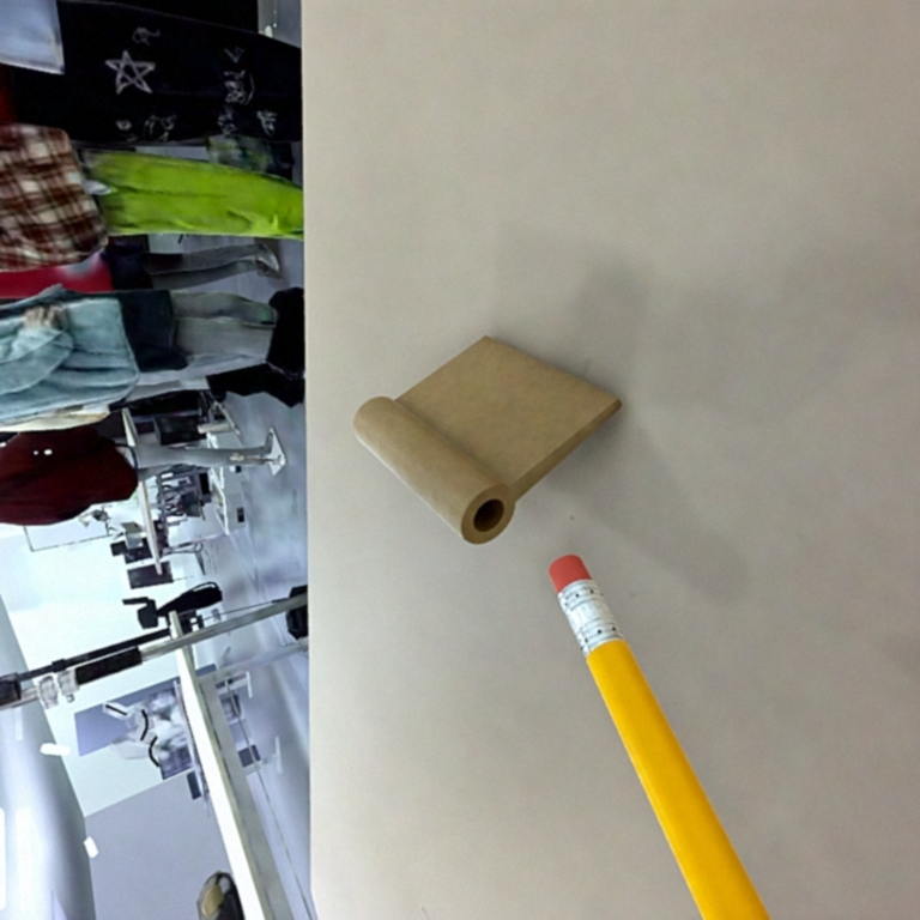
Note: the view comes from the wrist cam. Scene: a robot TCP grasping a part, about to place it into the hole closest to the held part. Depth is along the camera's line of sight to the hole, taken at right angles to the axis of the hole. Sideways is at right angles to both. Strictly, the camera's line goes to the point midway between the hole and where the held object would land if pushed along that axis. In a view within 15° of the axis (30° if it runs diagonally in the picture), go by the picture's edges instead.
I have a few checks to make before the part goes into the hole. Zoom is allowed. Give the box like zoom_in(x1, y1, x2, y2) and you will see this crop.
zoom_in(360, 380, 800, 820)
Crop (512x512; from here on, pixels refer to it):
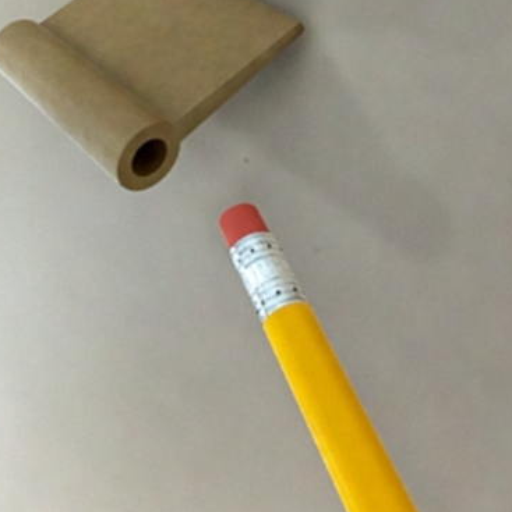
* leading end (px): (237, 214)
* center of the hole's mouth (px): (149, 157)
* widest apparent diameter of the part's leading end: 41 px
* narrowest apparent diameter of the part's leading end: 23 px
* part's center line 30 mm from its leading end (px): (326, 396)
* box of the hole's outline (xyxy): [131, 138, 167, 176]
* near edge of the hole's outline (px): (138, 148)
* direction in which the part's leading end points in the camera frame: [-0.25, -0.65, 0.72]
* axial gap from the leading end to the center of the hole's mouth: 28.7 mm
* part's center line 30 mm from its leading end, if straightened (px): (396, 345)
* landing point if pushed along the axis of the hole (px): (134, 130)

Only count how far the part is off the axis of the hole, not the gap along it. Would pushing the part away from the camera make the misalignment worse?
No

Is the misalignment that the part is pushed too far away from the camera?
No

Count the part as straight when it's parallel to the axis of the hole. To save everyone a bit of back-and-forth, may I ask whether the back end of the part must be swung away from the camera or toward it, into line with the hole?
Away

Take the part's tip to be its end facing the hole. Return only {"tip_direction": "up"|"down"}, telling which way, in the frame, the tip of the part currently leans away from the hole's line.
{"tip_direction": "up"}

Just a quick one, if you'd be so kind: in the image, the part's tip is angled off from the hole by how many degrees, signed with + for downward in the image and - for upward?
-21.3°
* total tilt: 21.6°
